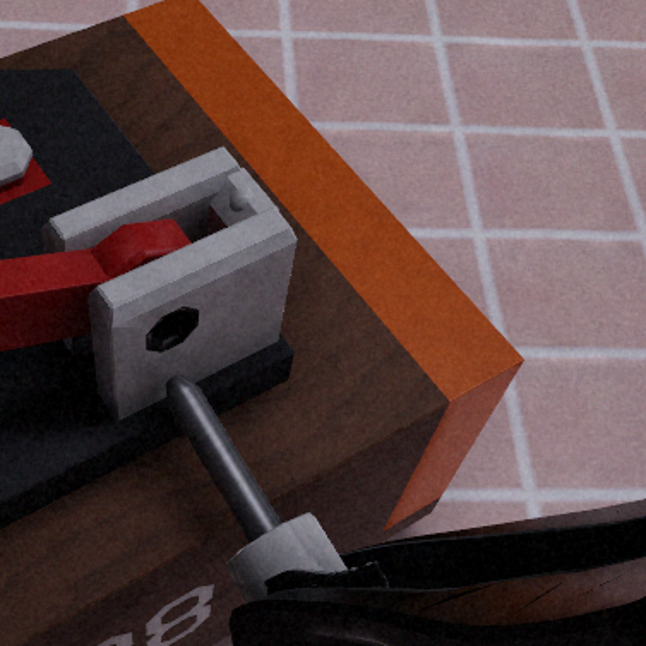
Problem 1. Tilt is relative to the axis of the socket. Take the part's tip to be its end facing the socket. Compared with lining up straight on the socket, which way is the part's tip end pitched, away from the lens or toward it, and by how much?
Toward the lens, 7°
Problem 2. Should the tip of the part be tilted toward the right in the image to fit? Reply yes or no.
no
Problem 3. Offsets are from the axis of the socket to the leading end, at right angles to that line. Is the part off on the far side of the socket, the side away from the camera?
Yes
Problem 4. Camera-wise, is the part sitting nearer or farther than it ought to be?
farther
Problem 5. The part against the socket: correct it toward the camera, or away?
toward the camera
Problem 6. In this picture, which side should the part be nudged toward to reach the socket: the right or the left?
It should be nudged toward the right.
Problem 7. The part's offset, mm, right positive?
-3.7 mm
